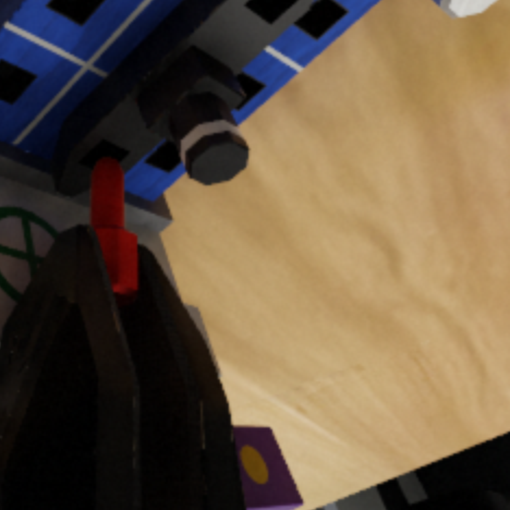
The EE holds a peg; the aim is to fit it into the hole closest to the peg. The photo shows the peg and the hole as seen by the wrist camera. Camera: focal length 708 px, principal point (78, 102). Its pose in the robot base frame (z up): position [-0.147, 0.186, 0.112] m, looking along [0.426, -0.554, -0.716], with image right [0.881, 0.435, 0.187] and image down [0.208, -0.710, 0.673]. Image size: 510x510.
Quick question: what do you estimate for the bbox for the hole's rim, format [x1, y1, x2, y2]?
[77, 138, 131, 175]
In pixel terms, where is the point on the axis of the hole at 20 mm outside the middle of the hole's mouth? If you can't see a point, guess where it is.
(128, 240)
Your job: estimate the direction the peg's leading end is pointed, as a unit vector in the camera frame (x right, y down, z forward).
[0.03, -0.84, 0.54]
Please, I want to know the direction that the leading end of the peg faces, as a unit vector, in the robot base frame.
[0.08, 0.32, -0.95]
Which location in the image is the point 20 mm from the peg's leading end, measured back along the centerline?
(106, 261)
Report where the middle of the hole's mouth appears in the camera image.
(104, 157)
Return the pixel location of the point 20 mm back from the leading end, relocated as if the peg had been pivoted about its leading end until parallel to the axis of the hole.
(132, 246)
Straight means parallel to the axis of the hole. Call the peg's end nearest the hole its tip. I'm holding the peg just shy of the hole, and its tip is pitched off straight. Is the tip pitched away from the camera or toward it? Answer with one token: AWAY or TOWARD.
TOWARD
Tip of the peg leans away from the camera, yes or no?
No
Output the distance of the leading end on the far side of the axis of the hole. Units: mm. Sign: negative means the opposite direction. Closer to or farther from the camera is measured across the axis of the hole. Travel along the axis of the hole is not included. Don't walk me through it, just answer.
-0.4
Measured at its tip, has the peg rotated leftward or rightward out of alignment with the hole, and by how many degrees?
Rightward, 15°
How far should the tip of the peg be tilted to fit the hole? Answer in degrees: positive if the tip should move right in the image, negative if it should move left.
-15°
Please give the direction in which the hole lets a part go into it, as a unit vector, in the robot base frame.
[0.00, 0.00, -1.00]
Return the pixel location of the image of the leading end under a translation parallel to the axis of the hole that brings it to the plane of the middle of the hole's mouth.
(106, 155)
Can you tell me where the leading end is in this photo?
(107, 161)
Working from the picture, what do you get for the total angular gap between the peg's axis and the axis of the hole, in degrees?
19°
